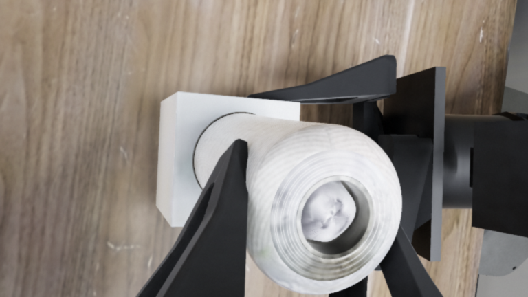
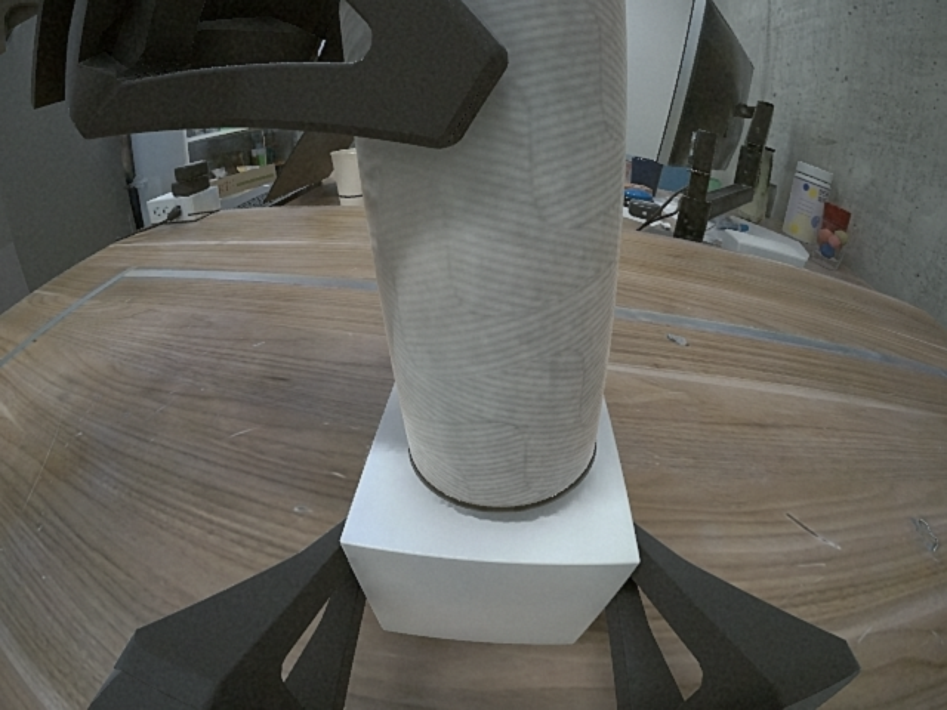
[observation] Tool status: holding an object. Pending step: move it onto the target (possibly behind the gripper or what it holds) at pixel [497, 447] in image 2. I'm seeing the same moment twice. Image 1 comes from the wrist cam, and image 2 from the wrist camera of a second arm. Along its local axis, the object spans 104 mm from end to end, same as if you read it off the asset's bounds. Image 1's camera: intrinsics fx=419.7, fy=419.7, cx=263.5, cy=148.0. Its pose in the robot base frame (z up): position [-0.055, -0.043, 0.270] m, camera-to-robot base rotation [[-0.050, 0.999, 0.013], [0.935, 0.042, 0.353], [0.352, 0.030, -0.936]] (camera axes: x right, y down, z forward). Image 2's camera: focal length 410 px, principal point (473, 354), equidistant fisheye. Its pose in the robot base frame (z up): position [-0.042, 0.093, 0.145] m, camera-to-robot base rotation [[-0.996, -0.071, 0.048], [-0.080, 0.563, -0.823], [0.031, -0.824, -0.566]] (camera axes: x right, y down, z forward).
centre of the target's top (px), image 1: (239, 161)
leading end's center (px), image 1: (240, 159)
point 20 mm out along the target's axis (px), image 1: (252, 164)
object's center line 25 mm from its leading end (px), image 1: (254, 168)
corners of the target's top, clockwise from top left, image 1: (176, 90), (301, 101), (295, 224), (170, 227)
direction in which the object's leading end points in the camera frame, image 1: [-0.30, -0.12, 0.95]
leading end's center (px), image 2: (502, 437)
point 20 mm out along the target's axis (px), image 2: (503, 388)
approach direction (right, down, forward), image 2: [-0.03, 0.82, 0.57]
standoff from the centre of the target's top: 3.3 mm
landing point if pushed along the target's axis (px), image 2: (501, 446)
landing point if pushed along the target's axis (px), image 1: (238, 159)
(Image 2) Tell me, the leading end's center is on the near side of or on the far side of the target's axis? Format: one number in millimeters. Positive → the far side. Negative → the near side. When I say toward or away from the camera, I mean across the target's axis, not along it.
0.6
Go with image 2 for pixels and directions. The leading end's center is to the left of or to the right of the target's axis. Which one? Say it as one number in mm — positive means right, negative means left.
1.0
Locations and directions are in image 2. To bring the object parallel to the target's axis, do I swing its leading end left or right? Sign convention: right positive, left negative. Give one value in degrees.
-6
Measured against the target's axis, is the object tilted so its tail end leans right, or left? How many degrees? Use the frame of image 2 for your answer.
6 degrees left
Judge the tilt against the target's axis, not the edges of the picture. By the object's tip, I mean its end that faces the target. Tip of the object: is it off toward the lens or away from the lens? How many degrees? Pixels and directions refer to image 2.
Toward the lens, 3°
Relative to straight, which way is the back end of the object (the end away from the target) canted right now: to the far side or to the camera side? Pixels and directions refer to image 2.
Far side
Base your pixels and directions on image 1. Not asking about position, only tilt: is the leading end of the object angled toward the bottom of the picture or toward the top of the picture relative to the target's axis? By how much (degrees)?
6 degrees up
